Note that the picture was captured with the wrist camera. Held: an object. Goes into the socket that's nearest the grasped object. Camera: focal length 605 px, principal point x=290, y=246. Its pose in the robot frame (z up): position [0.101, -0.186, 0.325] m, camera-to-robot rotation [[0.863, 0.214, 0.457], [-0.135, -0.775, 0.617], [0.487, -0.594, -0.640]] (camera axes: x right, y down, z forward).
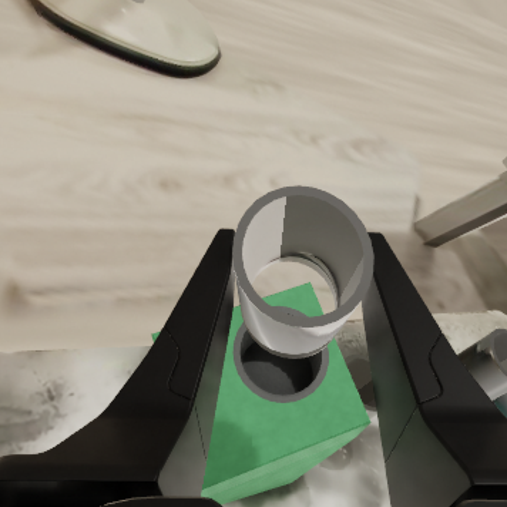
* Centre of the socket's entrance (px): x=280, y=352
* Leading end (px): x=291, y=305
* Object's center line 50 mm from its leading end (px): x=300, y=263
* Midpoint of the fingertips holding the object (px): x=291, y=241
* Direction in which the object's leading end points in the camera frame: [-0.05, 0.30, 0.95]
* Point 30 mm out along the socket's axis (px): x=286, y=331
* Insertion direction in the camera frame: [-0.09, 0.45, 0.89]
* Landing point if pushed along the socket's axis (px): x=273, y=375

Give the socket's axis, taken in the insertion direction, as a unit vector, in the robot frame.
[0.43, 0.21, -0.88]

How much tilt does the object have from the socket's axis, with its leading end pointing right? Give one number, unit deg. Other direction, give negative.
0.1

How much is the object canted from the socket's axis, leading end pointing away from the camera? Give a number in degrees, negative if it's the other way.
9.8

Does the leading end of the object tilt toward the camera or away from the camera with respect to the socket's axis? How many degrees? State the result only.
Away, 9.8°

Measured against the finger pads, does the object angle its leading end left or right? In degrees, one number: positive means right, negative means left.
-0.1

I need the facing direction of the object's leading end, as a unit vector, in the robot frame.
[0.46, 0.36, -0.81]

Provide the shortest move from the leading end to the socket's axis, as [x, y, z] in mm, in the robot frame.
[2.9, 10.0, 3.8]

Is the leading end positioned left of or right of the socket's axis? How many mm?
Left, 1 mm

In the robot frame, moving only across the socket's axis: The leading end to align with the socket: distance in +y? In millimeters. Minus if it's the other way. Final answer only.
10

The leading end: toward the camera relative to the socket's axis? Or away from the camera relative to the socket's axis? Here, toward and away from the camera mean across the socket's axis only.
Toward
